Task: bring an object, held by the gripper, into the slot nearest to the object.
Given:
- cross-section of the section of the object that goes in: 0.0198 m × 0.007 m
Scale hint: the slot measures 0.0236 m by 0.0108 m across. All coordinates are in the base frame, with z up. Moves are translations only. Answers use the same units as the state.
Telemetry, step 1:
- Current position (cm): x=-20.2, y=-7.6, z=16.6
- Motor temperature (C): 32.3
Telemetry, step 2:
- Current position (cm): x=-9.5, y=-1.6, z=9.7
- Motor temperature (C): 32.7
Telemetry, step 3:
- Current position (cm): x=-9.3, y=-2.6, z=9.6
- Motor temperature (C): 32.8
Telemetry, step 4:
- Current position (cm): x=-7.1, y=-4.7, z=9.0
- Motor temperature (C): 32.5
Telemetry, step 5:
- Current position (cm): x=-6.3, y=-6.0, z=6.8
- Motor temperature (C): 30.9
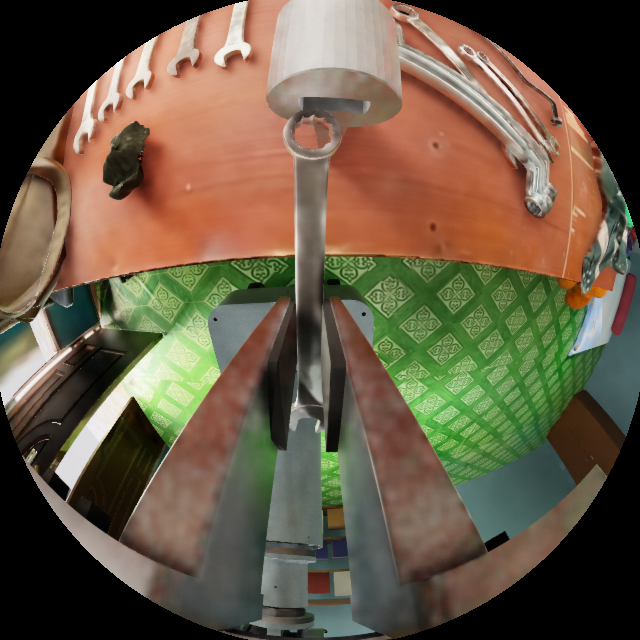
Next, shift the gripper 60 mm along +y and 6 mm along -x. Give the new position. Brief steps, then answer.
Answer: Now at x=-6.3, y=-6.0, z=6.8
Move by x=-0.6, y=6.0, z=0.0
x: -6.3 - 0.6 = -6.9
y: -6.0 + 6.0 = 0.0
z: 6.8 + 0.0 = 6.8
Answer: x=-6.9, y=0.0, z=6.8

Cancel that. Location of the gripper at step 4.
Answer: x=-7.1, y=-4.7, z=9.0

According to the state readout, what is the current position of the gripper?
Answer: x=-6.3, y=-6.0, z=6.8

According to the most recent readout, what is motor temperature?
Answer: 30.9 C
